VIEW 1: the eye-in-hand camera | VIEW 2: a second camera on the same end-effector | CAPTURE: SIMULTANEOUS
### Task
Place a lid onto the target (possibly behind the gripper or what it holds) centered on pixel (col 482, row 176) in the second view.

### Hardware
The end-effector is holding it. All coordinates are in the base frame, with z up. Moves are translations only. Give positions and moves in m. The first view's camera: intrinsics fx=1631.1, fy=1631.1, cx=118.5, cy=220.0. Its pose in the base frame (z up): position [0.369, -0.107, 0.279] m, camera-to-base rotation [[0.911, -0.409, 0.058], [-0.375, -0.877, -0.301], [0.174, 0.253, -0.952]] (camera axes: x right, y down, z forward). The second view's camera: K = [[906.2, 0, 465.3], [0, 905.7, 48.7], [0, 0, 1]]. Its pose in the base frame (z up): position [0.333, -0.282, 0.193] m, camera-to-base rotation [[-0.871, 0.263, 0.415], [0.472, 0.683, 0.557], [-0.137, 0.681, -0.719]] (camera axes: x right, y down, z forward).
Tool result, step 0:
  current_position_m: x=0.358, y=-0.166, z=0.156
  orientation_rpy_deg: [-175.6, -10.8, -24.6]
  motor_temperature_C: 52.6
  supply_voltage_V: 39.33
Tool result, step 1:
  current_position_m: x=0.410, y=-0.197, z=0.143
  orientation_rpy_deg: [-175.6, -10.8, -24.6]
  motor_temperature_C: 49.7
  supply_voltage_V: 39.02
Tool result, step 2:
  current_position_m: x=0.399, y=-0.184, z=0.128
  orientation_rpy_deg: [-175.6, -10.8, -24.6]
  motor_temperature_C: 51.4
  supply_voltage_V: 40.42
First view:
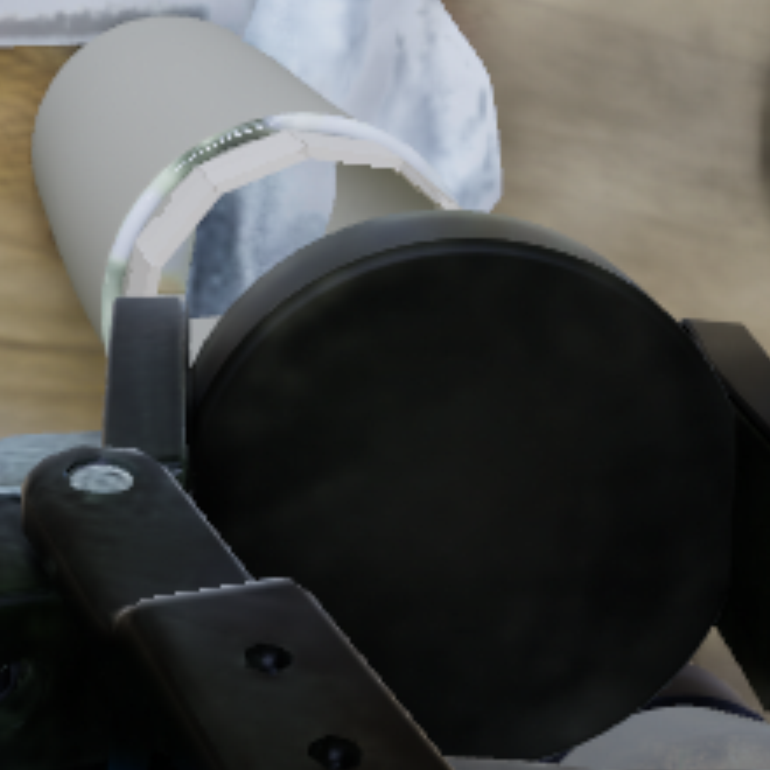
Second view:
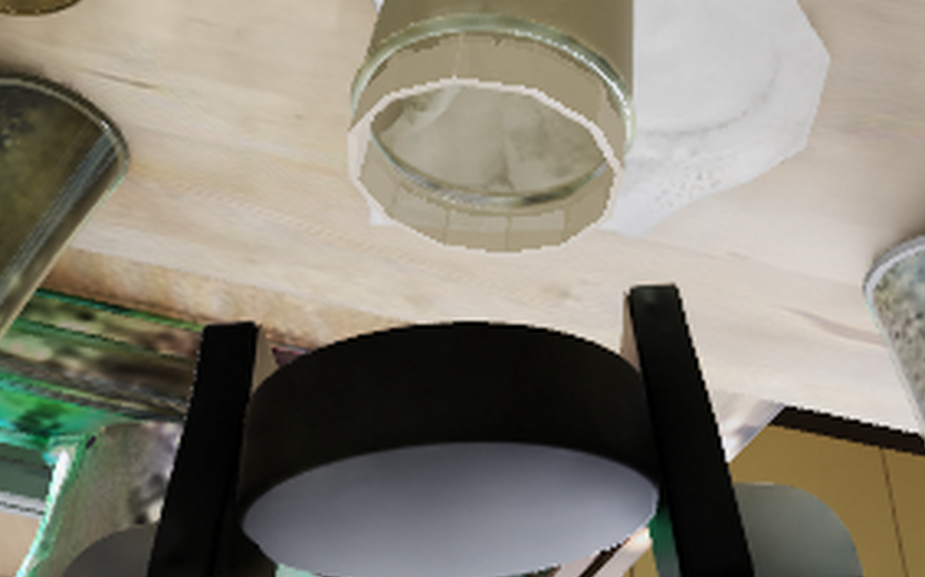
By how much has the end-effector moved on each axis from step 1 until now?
x=-0.011, y=0.013, z=-0.015
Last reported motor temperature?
51.4 C
